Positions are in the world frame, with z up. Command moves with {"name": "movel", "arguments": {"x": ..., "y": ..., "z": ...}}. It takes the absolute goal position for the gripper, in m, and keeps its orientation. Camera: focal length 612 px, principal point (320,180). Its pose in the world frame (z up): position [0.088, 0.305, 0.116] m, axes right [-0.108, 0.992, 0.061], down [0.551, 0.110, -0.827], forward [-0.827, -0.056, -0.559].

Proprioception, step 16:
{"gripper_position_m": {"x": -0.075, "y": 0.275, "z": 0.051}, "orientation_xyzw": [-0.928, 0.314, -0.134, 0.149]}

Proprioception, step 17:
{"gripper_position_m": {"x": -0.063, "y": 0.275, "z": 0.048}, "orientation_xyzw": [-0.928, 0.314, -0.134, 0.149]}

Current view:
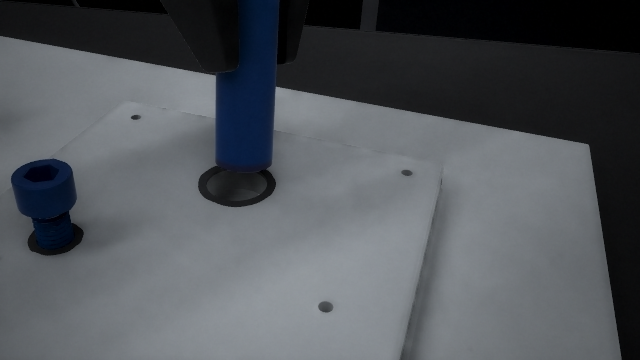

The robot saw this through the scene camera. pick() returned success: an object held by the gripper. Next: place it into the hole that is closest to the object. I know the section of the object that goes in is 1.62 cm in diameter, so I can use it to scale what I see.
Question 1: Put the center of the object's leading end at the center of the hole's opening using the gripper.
{"name": "movel", "arguments": {"x": -0.059, "y": 0.274, "z": 0.044}}
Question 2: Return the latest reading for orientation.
[-0.928, 0.314, -0.134, 0.149]
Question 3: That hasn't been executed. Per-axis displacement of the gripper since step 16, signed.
{"x": 0.012, "y": 0.000, "z": -0.003}
